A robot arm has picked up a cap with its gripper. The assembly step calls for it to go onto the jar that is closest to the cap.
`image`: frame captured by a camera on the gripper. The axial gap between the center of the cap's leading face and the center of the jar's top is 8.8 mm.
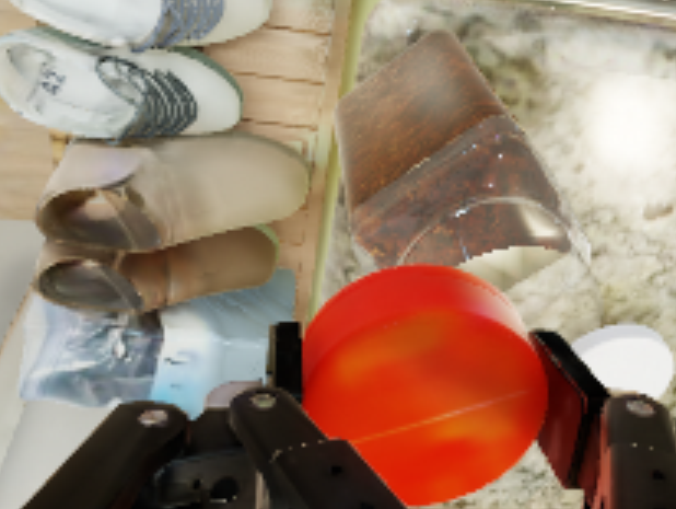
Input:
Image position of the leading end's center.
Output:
(411, 364)

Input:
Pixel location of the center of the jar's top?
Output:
(504, 330)

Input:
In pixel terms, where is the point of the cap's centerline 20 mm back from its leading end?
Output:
(424, 414)

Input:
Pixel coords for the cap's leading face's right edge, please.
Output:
(523, 327)

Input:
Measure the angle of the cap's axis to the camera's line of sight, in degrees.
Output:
35°

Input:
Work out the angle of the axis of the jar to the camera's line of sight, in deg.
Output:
42°

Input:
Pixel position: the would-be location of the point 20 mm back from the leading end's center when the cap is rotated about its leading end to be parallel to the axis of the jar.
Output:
(425, 422)

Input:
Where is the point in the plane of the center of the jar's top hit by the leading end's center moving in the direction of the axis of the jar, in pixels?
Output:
(406, 341)

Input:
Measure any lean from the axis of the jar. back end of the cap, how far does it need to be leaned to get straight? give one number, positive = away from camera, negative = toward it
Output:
+7°

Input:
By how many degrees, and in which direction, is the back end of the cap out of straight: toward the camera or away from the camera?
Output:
7°, toward the camera

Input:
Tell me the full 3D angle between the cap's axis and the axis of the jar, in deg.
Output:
7°
